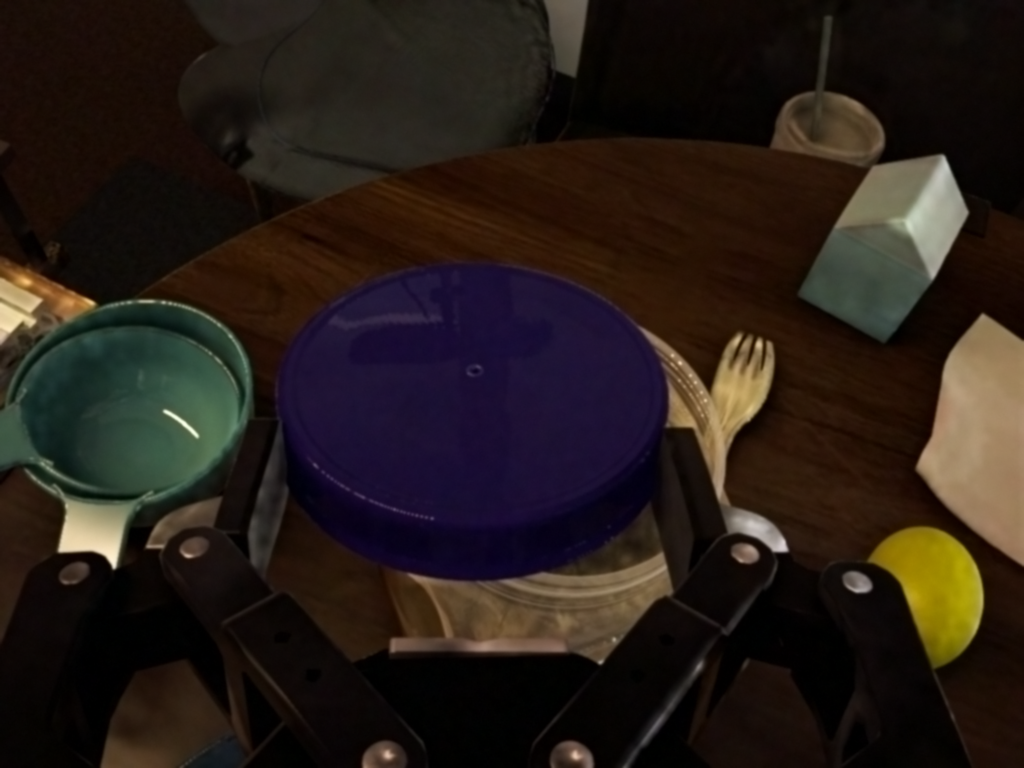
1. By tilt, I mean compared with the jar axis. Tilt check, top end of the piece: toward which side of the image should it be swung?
Right
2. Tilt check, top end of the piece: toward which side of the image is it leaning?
Left
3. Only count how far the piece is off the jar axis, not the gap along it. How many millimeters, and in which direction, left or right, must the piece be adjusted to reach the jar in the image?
24.4 mm, right
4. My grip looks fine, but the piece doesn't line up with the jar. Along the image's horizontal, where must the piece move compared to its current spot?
To the right of it.
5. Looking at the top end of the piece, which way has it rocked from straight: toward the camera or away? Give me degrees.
Away from the camera, 16°
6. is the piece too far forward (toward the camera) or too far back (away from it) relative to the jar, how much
too far forward, 13.9 mm
